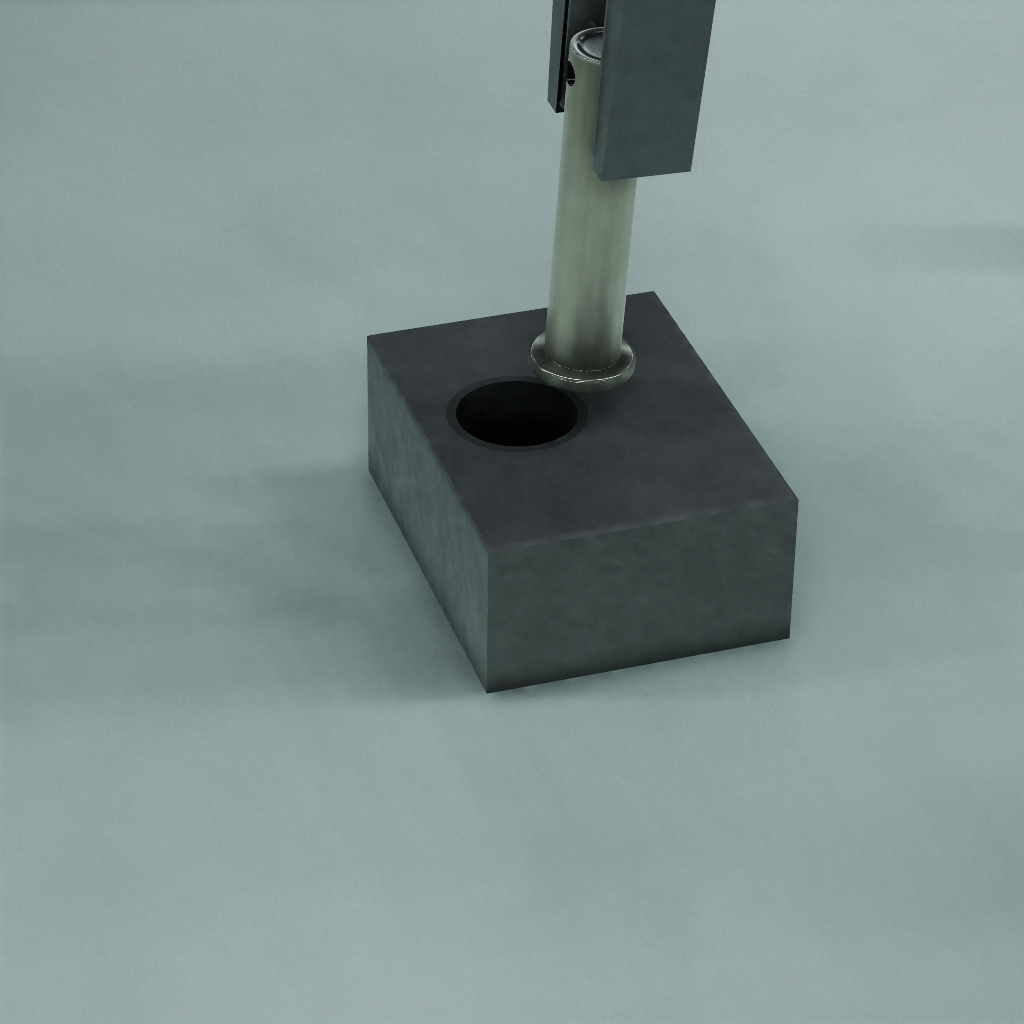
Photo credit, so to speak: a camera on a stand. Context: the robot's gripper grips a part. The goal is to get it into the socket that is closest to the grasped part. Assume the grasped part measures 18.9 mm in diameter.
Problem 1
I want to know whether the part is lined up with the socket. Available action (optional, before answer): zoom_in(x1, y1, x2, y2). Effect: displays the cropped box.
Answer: zoom_in(350, 120, 810, 580)
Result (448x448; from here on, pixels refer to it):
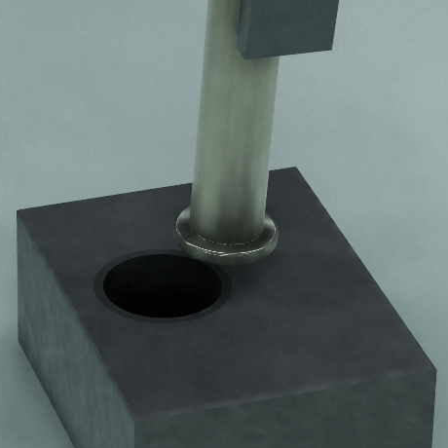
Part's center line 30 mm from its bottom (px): (237, 95)
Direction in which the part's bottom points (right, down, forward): [-0.06, 0.82, 0.57]
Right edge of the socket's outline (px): (222, 286)
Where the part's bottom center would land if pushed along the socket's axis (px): (224, 276)

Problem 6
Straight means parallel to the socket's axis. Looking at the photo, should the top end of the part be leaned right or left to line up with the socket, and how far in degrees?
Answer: Left, 3°

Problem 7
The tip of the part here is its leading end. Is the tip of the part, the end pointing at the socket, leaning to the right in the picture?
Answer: No

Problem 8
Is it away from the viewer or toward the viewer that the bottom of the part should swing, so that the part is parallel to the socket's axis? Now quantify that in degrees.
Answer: Toward, 1 degree

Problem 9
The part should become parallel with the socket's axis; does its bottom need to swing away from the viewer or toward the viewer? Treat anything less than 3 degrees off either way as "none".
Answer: none

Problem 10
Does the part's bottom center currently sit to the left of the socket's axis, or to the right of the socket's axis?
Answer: Right

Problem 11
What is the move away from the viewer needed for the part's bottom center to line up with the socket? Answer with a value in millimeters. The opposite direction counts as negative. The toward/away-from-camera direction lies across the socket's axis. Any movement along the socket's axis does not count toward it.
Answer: -3.4

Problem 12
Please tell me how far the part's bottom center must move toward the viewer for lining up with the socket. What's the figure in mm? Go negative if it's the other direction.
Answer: +3.4
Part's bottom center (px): (225, 238)
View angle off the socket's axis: 58 degrees
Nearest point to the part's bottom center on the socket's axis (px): (163, 246)
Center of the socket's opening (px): (162, 285)
